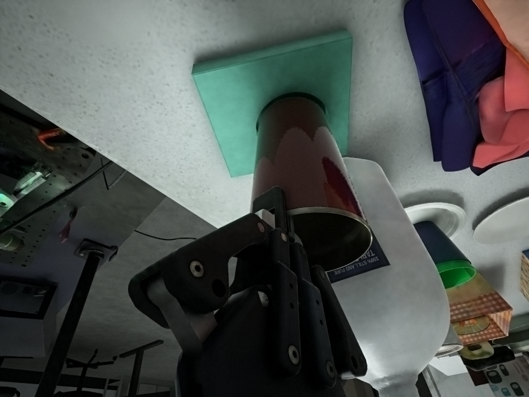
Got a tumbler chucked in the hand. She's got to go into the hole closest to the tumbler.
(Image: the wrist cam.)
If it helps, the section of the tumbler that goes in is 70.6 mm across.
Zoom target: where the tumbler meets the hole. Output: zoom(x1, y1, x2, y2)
zoom(190, 50, 440, 300)
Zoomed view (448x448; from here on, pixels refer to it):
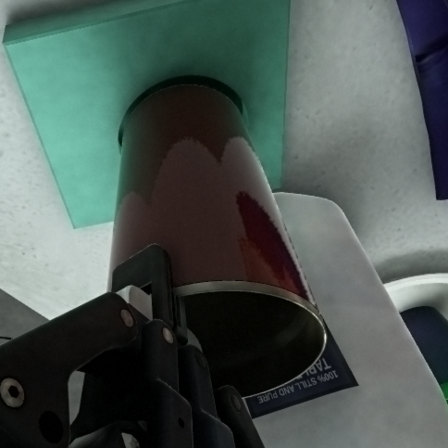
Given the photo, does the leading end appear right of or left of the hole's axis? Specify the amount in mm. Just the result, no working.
0 mm
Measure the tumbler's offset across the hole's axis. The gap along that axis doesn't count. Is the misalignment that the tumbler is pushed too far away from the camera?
No
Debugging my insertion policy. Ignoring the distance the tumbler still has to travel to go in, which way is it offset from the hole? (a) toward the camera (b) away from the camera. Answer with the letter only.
a
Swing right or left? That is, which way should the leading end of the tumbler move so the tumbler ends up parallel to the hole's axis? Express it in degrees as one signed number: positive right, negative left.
-4.8
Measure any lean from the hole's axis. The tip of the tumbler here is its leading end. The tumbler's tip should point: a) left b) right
a
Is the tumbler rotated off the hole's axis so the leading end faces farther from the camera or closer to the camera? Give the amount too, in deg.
closer, 1.5°
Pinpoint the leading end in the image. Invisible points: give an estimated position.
[182, 137]
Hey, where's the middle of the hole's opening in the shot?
[183, 137]
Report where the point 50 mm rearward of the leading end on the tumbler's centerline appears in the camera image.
[190, 198]
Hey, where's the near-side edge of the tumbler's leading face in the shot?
[168, 85]
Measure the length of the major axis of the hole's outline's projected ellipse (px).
133 px
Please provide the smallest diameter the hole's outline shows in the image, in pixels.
110 px
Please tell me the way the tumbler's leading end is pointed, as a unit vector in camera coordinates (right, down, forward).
[-0.02, -0.77, 0.63]
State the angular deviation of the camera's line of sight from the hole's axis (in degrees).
35.0°
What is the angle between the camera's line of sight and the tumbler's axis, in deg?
36.8°
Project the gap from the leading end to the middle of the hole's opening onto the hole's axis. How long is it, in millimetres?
5 mm
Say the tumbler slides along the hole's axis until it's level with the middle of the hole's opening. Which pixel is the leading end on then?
[181, 133]
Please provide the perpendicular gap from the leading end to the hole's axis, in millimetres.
3 mm
